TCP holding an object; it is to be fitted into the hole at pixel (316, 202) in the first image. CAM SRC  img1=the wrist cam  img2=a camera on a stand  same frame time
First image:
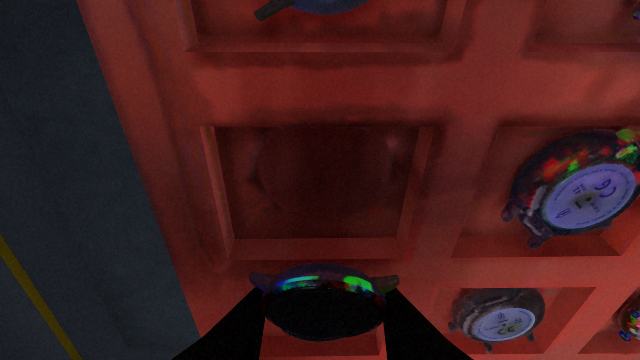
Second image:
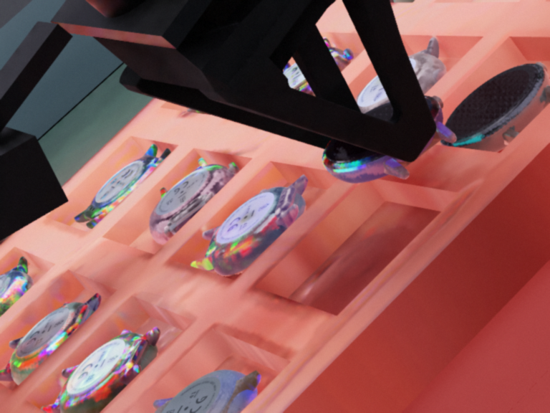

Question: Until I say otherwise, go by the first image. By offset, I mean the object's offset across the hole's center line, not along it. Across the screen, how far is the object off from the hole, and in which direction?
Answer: 2.3 mm to the right

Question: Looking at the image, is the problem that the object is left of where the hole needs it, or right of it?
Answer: It's right of it.

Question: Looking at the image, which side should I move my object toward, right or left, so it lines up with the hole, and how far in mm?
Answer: Left, 2.3 mm

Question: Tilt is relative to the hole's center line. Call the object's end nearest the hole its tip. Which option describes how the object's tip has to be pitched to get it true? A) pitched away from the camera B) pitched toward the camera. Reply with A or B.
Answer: A

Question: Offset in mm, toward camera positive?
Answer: -30.1 mm

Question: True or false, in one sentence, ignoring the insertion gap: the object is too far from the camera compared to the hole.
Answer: True, it is too far from the camera.

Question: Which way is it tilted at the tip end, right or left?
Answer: right
